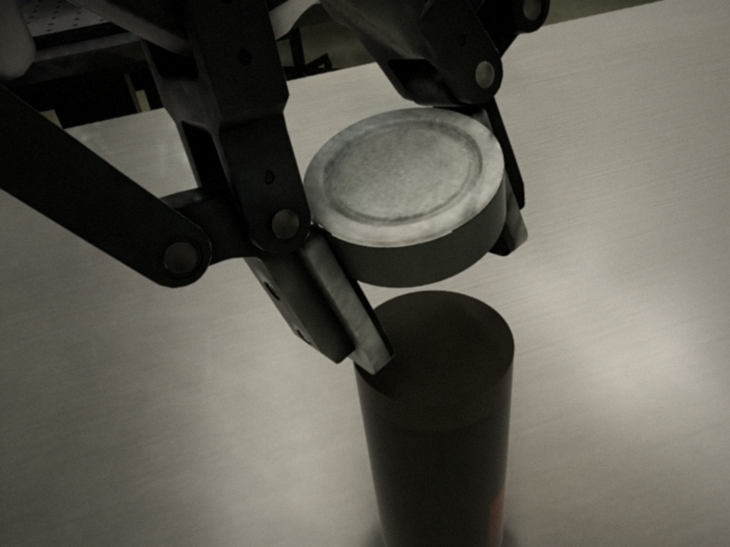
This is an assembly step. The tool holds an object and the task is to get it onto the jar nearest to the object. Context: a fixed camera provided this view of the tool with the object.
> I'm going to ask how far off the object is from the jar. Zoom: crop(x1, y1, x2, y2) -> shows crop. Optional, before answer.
crop(210, 40, 600, 430)
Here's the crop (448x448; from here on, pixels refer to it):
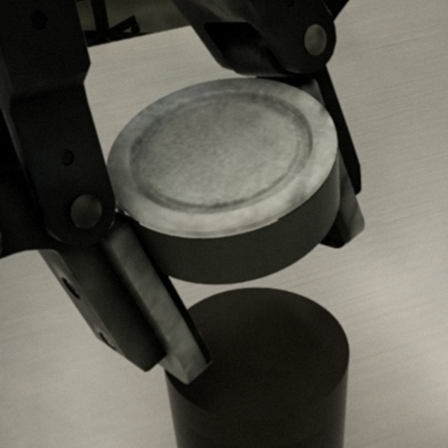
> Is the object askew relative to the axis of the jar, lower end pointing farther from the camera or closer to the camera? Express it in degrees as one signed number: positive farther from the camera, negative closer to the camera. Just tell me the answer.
11.1
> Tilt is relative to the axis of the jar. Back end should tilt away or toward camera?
away
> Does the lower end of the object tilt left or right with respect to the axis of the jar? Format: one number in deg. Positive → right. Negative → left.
5.2
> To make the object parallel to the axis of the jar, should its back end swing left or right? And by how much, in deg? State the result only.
Right, 5.2°
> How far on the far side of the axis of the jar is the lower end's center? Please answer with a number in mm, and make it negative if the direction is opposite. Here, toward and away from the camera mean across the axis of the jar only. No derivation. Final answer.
2
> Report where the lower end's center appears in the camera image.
(228, 200)
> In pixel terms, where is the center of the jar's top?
(253, 347)
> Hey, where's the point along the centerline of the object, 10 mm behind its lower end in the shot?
(220, 160)
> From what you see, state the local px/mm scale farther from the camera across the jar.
3.3
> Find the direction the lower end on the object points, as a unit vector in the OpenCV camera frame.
[0.20, 0.64, 0.74]
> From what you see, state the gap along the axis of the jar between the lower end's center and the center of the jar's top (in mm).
37 mm
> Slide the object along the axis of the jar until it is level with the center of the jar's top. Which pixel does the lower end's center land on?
(239, 341)
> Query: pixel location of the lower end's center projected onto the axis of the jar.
(246, 204)
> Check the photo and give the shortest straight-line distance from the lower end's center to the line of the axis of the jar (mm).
4 mm
